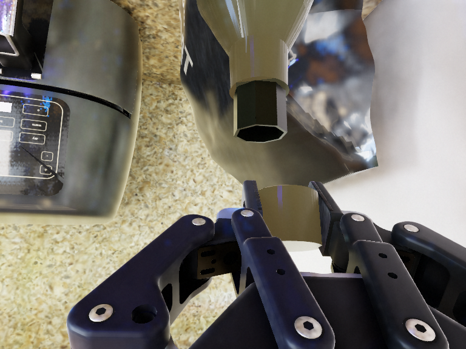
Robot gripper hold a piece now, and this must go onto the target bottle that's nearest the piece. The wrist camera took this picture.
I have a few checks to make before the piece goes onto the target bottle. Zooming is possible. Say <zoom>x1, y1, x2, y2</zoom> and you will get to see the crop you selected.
<zoom>210, 100, 400, 290</zoom>
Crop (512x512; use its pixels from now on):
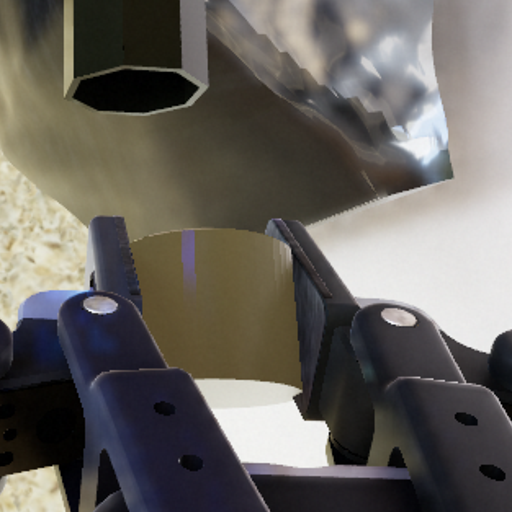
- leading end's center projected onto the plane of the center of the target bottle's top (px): x=196, y=106
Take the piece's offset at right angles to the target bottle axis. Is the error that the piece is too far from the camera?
Yes
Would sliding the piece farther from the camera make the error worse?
Yes
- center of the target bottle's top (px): x=135, y=92
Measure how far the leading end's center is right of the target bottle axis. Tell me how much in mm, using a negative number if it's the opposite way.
11.4
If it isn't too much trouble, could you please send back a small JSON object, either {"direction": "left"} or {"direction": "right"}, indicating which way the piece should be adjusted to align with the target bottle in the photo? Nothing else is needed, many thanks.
{"direction": "left"}
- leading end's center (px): x=202, y=256
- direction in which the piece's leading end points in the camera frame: [0.02, -0.93, 0.37]
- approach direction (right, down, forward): [0.00, -0.97, 0.23]
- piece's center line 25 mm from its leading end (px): x=208, y=392
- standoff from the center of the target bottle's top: 29.2 mm
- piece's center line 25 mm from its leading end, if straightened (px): x=207, y=394
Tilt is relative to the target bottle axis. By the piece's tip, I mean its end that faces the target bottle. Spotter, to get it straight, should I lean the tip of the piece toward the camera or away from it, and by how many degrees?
Toward the camera, 9°
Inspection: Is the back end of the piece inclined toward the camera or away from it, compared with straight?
The back end is inclined 9° toward the camera.
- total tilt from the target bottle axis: 9°
